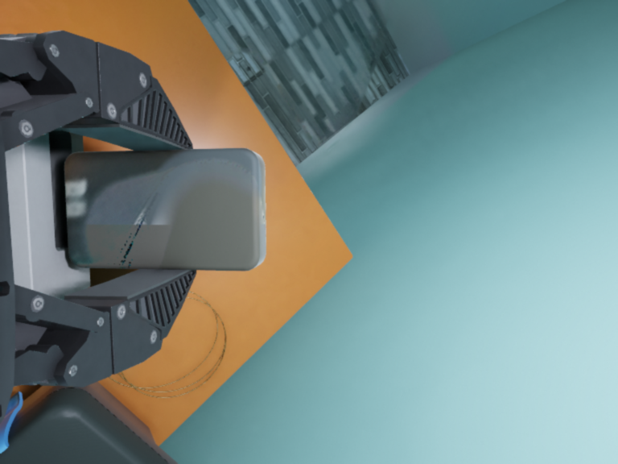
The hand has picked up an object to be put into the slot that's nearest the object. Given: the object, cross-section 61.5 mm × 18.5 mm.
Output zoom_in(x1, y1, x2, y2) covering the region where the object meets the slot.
zoom_in(30, 70, 340, 380)
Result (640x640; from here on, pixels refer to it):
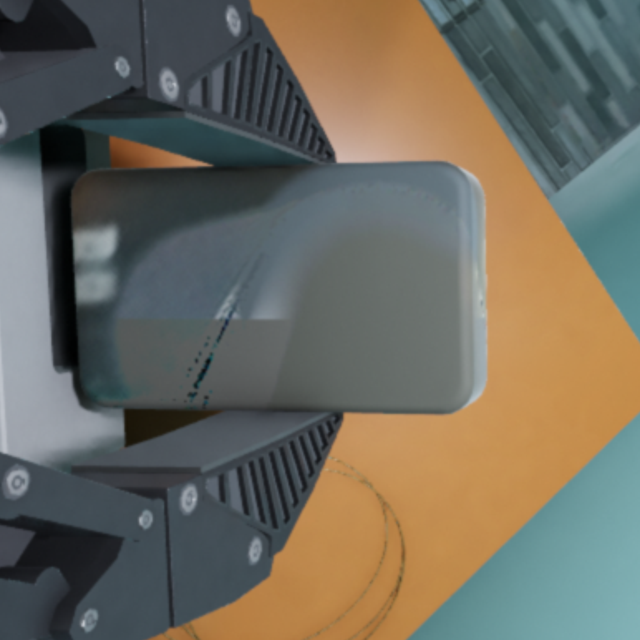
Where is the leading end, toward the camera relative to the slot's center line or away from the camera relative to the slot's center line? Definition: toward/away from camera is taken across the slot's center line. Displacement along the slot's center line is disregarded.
Away
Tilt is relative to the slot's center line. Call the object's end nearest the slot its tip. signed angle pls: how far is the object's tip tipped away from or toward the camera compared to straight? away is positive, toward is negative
+16°
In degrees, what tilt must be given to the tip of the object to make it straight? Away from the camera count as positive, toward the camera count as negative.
-16°
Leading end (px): (97, 289)
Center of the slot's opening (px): (69, 246)
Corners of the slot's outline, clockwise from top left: (37, 109), (84, 128), (97, 365), (53, 375)
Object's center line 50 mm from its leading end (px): (272, 289)
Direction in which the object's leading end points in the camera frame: [-0.99, -0.01, 0.13]
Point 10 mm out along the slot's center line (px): (110, 246)
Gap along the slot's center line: 5.4 mm
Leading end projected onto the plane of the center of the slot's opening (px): (75, 289)
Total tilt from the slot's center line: 16°
